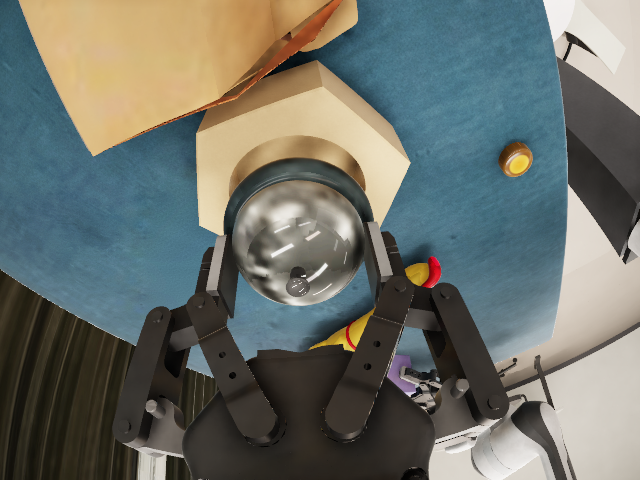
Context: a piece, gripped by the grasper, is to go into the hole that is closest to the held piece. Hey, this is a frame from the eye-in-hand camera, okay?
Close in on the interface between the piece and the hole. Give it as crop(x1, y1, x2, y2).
crop(170, 100, 480, 410)
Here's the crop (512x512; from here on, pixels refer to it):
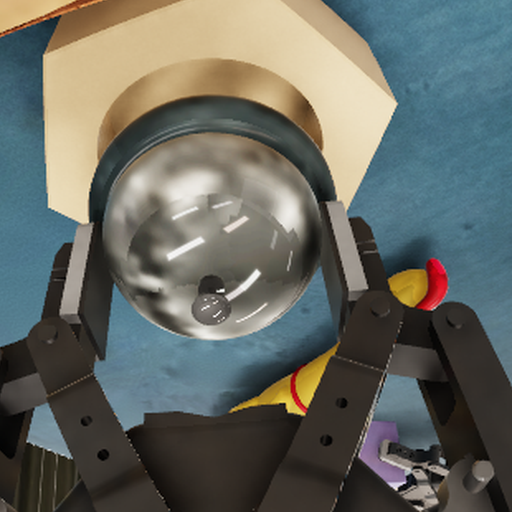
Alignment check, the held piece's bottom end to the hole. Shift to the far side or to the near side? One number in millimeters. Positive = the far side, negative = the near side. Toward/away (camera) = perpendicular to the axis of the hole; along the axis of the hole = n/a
0.0
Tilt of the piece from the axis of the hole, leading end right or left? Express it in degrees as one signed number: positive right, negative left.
1
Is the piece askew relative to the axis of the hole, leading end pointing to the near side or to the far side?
far side
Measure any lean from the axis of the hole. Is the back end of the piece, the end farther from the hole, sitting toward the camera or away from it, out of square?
Toward the camera
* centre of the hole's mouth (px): [210, 157]
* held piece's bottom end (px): [212, 214]
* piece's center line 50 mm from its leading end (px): [211, 306]
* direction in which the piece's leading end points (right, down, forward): [-0.05, -0.48, 0.88]
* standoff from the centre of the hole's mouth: 29.3 mm
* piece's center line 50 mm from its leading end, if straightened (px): [218, 348]
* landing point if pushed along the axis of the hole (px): [210, 157]
